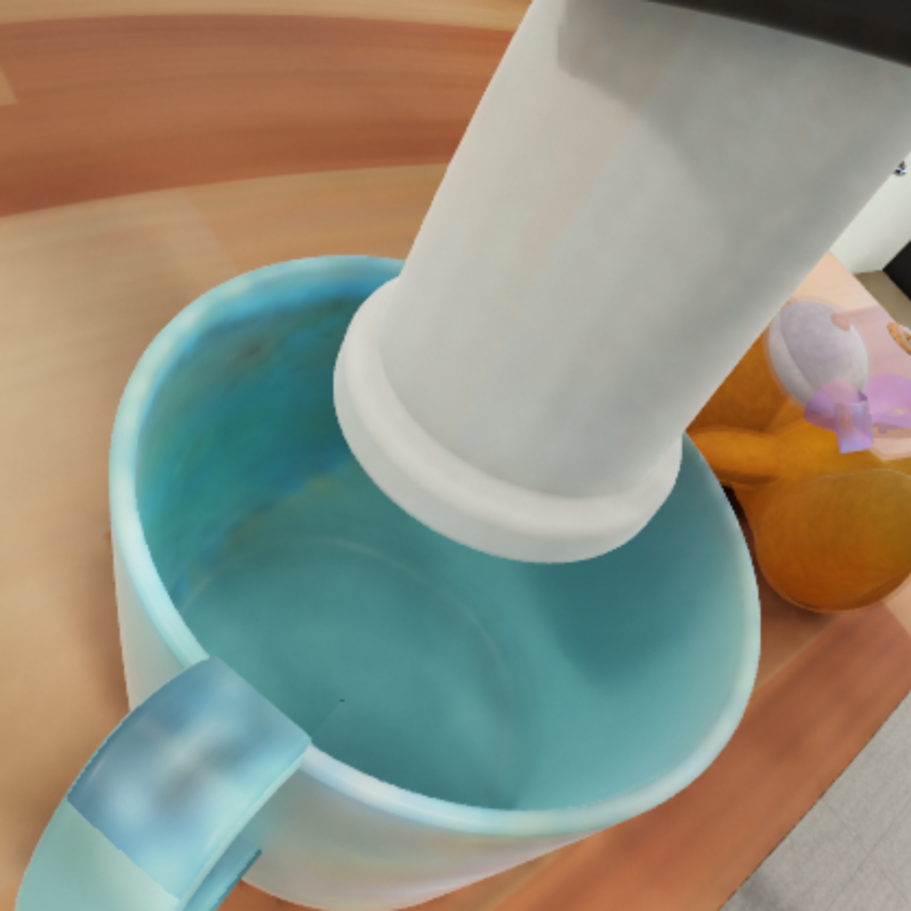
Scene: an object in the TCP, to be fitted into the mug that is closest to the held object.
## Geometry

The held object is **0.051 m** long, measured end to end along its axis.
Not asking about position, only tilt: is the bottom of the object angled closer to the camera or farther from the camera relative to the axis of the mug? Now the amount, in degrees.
2.6 degrees farther
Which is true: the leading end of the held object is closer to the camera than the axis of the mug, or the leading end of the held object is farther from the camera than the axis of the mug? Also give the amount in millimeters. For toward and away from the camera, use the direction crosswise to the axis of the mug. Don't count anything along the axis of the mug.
5.0 mm farther
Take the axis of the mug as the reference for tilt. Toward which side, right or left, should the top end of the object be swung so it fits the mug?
right
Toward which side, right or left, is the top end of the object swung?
left
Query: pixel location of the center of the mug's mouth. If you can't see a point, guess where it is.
(473, 489)
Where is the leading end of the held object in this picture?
(502, 421)
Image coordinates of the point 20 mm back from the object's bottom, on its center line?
(611, 238)
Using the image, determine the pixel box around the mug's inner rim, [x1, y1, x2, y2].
[134, 264, 747, 806]
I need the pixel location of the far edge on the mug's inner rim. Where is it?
(574, 336)
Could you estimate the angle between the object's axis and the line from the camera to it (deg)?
48.8
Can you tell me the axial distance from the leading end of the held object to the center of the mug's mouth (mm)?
3.5
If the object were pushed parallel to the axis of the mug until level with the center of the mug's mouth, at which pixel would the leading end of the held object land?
(484, 448)
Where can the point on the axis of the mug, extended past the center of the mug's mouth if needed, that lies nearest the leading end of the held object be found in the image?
(491, 461)
